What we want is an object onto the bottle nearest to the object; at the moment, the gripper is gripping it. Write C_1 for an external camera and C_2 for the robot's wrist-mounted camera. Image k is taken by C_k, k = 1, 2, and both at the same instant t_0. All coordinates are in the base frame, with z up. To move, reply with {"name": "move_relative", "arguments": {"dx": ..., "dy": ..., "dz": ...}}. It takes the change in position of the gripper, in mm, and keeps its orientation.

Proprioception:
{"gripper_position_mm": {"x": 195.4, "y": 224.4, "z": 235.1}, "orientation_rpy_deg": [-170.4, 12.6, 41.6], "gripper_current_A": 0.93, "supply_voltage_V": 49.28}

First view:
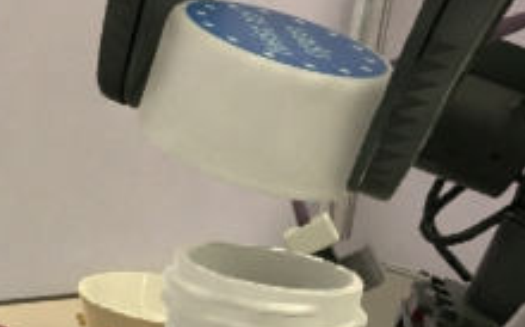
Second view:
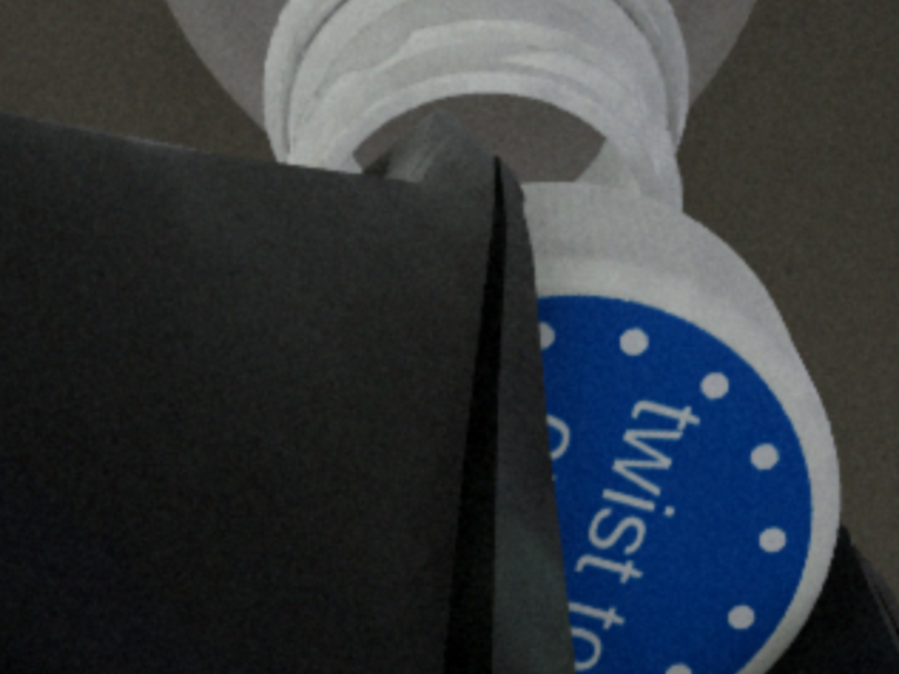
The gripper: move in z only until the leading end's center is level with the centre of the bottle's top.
{"name": "move_relative", "arguments": {"dx": 0.0, "dy": 0.0, "dz": -15.1}}

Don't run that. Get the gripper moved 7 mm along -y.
{"name": "move_relative", "arguments": {"dx": 0.0, "dy": -7.0, "dz": 0.0}}

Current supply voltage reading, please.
49.28 V
